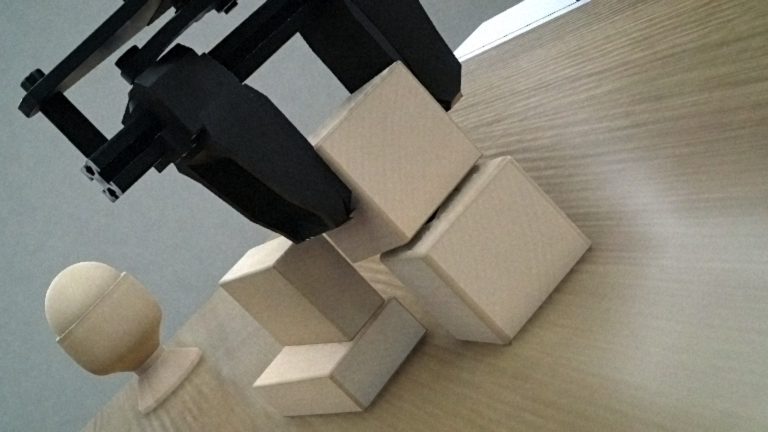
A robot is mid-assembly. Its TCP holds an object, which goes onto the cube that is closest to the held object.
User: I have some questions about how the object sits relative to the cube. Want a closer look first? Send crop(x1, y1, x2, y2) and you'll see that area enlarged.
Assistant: crop(280, 40, 550, 310)
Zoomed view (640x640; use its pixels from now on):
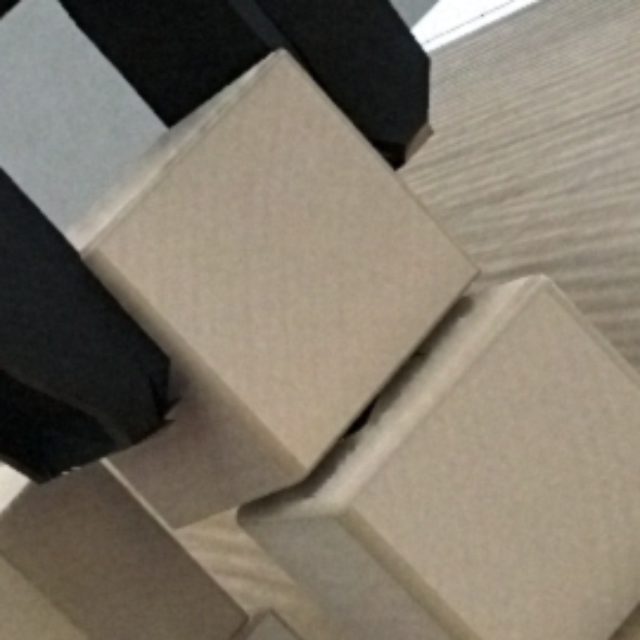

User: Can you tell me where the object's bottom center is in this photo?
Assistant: (325, 404)

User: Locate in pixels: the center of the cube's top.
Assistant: (378, 396)

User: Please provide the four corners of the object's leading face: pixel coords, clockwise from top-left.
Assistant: (344, 336), (487, 268), (302, 485), (172, 533)

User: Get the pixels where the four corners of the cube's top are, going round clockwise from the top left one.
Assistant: (421, 302), (544, 265), (328, 507), (225, 517)

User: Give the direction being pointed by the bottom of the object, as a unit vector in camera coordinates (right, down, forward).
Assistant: [0.68, 0.71, 0.17]

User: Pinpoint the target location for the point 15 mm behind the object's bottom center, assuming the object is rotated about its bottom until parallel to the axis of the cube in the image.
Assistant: (223, 298)

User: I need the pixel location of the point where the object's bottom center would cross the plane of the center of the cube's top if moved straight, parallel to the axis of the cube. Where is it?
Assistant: (335, 414)

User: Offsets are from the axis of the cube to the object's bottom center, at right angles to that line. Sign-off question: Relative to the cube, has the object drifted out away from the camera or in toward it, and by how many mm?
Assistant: Out away from the camera, 8.1 mm

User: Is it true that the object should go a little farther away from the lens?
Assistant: No

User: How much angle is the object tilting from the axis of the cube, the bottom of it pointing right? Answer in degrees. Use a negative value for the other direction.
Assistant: -1

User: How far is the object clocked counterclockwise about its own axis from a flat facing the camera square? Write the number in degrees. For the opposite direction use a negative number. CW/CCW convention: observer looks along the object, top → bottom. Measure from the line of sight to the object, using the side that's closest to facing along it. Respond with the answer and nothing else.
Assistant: 28

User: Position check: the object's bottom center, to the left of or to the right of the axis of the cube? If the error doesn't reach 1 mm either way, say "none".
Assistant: Left

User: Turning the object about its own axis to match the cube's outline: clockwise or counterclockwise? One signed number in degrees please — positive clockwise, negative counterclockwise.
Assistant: 10
